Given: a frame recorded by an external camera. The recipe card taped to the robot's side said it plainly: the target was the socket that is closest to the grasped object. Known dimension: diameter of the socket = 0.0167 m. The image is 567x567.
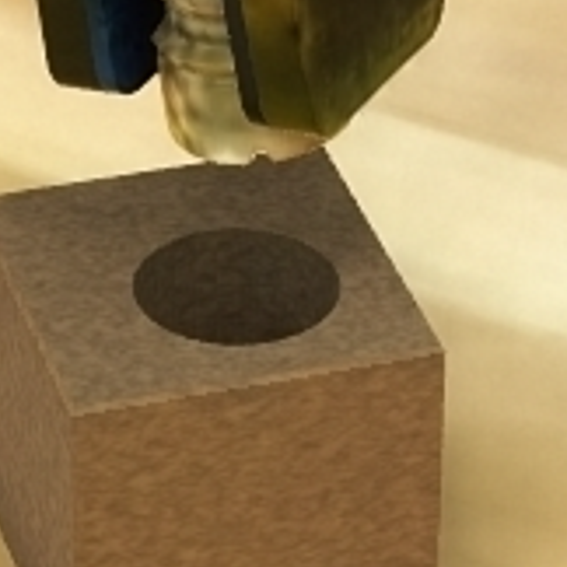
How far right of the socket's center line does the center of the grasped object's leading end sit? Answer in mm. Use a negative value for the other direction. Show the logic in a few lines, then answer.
Lower end at [265, 125], socket at [236, 286]
Gap along the axis ≈ 12.4 mm
Pushed straight in, it lands at [263, 254]
Its miss has a component of 26.8 px right
Scale that way ≈ 12.34 px/mm
Offset = 26.8 / 12.34 = 2.2 mm
=> 2.2
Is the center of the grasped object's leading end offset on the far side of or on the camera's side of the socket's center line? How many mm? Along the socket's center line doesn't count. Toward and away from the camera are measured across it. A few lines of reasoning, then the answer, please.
Lower end at [265, 125], socket at [236, 286]
Gap along the axis ≈ 12.4 mm
Pushed straight in, it lands at [263, 254]
Its miss has a component of 31.5 px away from the camera
Scale that way ≈ 6.88 px/mm
Offset = 31.5 / 6.88 = 4.6 mm
=> 4.6 mm to the far side
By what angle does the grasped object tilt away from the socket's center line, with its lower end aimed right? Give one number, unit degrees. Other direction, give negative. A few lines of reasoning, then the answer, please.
Lower end at [265, 125]
10 mm back along its center line: [247, 17]
If it were straight, that would be at [267, 19]
The difference has a component of 19.8 px left
At about 12.65 px/mm, that's 19.8 / 12.65 = 1.6 mm
Its top leans asin(1.6 / 10) = 9° that way, so its lower end points right
=> 9
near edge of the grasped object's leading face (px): [264, 174]
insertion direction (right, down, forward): [-0.04, 0.84, 0.54]
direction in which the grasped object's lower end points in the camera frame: [0.12, 0.86, 0.50]
